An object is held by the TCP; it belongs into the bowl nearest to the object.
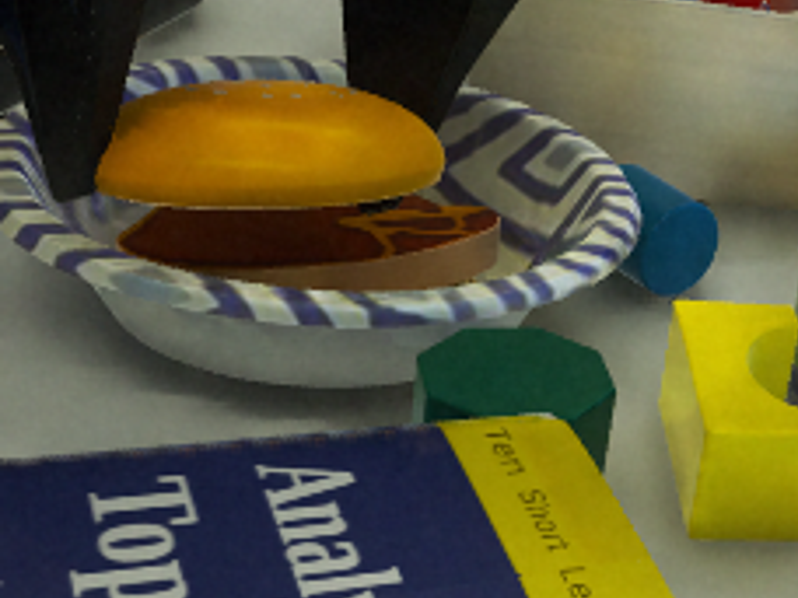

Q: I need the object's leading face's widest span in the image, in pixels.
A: 353 px

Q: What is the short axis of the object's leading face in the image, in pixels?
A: 54 px

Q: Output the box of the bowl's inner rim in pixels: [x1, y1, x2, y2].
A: [21, 63, 603, 290]

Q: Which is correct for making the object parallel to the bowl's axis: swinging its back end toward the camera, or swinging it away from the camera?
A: toward

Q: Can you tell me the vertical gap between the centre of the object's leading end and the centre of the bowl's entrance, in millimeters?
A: 12.2 mm

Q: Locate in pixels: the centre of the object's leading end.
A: [267, 184]

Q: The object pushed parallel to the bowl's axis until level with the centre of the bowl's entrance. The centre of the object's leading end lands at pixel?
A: [267, 235]

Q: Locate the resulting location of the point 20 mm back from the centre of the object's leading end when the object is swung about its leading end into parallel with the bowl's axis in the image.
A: [266, 95]

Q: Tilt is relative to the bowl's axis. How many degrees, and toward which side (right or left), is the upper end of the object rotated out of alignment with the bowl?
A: 5° to the left

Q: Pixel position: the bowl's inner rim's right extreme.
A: [602, 183]

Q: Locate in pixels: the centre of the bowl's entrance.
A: [326, 164]

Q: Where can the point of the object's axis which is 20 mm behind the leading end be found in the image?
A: [259, 89]

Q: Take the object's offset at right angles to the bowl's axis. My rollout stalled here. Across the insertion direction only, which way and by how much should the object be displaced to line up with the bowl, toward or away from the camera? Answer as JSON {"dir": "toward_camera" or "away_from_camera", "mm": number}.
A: {"dir": "away_from_camera", "mm": 41.4}

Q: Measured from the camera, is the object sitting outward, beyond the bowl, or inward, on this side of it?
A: Inward

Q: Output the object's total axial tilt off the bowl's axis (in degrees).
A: 15°
